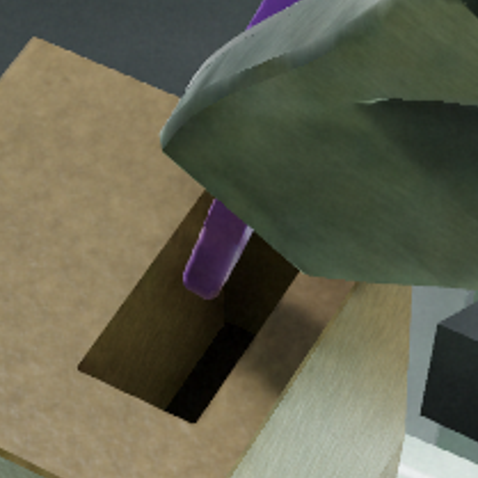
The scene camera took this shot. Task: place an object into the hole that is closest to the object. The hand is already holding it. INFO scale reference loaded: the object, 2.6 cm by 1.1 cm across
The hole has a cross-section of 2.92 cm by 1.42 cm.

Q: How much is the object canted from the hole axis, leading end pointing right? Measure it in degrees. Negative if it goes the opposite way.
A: -12
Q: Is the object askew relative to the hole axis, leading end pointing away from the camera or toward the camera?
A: Away
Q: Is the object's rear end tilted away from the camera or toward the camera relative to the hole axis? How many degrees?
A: Toward, 11 deg
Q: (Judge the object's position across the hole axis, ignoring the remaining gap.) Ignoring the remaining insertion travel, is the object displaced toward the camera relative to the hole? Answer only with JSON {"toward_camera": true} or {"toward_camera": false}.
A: {"toward_camera": false}
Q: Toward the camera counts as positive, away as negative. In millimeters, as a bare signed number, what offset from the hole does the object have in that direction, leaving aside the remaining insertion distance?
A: -8.2
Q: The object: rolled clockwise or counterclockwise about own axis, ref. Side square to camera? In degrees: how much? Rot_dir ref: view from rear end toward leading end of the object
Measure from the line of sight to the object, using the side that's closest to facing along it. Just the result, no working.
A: Clockwise, 5 deg
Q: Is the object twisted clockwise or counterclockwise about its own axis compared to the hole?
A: Counterclockwise
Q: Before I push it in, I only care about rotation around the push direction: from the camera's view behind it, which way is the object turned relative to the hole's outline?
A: Counterclockwise
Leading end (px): [244, 210]
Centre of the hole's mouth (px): [206, 294]
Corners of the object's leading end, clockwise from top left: [277, 116], [309, 133], [211, 308], [176, 289]
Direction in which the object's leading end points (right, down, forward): [-0.16, 0.39, 0.91]
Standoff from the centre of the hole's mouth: 3.3 mm
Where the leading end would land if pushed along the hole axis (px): [245, 229]
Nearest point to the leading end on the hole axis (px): [205, 275]
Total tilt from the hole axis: 17 deg
